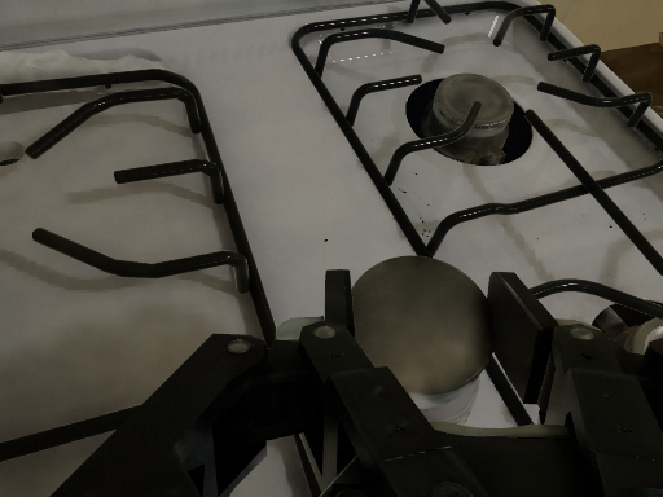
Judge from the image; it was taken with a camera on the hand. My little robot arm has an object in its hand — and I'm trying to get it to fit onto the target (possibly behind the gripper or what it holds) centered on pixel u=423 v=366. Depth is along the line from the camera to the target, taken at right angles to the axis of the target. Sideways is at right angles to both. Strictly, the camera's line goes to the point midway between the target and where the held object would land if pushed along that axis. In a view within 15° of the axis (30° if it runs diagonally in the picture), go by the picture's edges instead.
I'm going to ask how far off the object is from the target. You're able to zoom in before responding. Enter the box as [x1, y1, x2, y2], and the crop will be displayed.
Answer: [260, 180, 530, 450]
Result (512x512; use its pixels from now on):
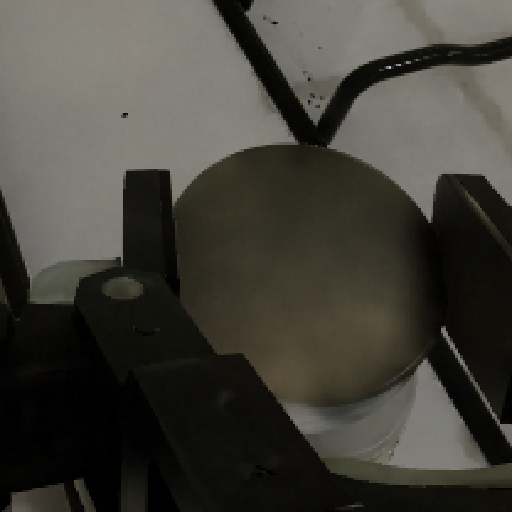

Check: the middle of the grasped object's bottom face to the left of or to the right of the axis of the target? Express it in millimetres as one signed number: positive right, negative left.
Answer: -7.3

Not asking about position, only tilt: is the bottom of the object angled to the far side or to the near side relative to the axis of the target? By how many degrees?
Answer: 5.2° to the far side

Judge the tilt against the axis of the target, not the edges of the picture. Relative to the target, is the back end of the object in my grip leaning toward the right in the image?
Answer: No

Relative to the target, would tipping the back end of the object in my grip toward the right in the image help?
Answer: Yes
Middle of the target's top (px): [310, 352]
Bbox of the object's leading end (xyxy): [153, 182, 424, 434]
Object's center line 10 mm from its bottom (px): [300, 273]
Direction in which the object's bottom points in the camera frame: [-0.05, 0.54, 0.84]

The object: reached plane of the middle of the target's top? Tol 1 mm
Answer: No
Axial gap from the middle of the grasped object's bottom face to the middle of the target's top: 11.7 mm
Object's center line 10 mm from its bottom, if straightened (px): [304, 270]
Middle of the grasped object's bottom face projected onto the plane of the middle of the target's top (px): [273, 330]
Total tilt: 5.5°
